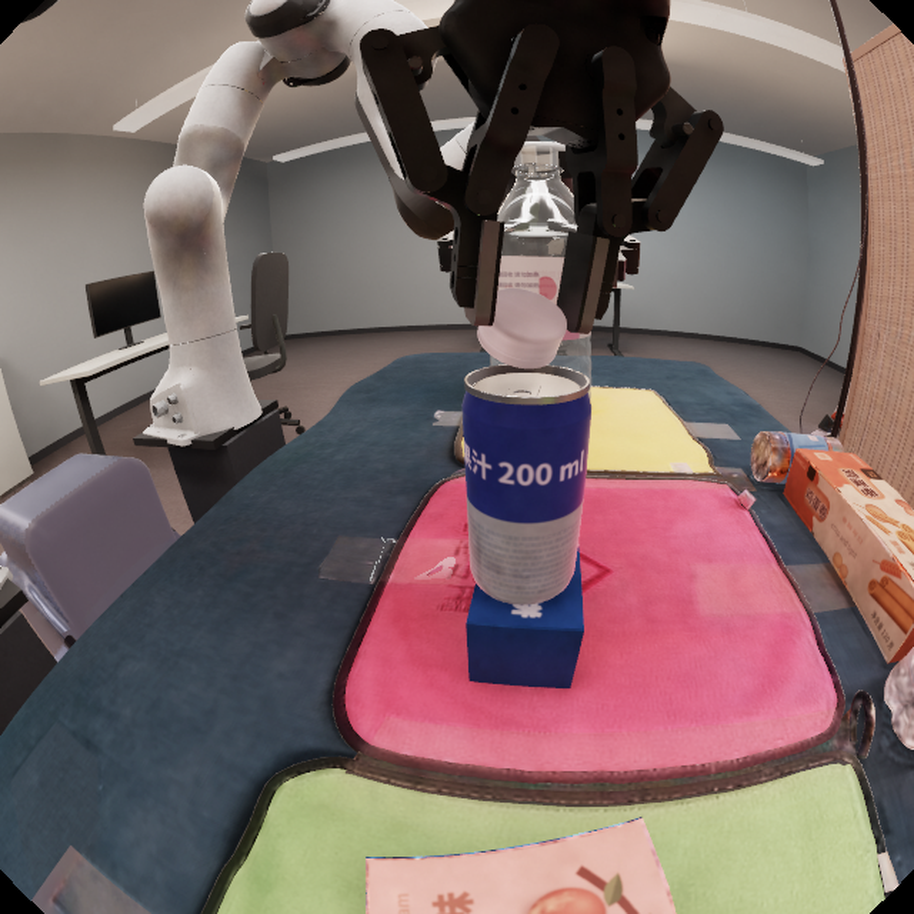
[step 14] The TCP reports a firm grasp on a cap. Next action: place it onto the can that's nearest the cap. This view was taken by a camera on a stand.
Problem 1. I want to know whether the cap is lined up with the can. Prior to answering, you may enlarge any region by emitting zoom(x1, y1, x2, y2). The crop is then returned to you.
zoom(400, 240, 640, 480)
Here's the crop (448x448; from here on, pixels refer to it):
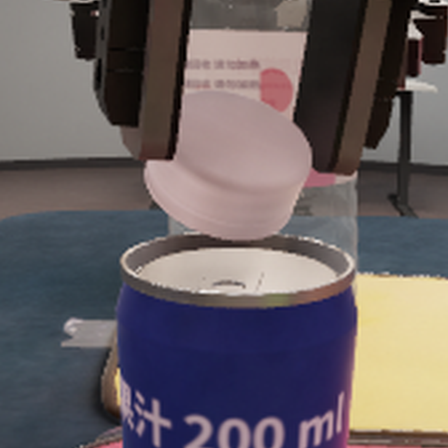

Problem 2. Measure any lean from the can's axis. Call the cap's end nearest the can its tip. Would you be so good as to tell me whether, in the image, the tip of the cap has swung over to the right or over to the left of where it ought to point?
It has swung 16° over to the left.

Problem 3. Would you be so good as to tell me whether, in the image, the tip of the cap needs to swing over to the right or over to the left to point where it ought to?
It needs to swing 16° over to the right.

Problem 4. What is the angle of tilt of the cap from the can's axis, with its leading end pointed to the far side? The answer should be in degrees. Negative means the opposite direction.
29

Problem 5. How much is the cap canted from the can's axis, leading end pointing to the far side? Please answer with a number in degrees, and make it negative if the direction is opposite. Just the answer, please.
29

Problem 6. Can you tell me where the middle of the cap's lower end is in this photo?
x=219, y=187

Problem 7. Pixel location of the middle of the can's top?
x=237, y=268

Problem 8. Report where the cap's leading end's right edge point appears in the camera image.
x=291, y=204

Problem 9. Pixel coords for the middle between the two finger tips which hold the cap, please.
x=240, y=125

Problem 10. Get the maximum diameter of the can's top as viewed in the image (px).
197 px

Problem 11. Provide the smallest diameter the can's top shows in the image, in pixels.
56 px

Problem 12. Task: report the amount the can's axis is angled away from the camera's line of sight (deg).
74 deg

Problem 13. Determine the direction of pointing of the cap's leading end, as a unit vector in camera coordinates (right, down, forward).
[-0.17, 0.54, 0.82]

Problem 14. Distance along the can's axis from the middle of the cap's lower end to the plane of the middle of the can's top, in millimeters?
18 mm

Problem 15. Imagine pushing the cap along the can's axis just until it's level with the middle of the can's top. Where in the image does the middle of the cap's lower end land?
x=219, y=267

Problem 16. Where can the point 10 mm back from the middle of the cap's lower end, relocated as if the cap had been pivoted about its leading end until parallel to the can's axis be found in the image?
x=218, y=141
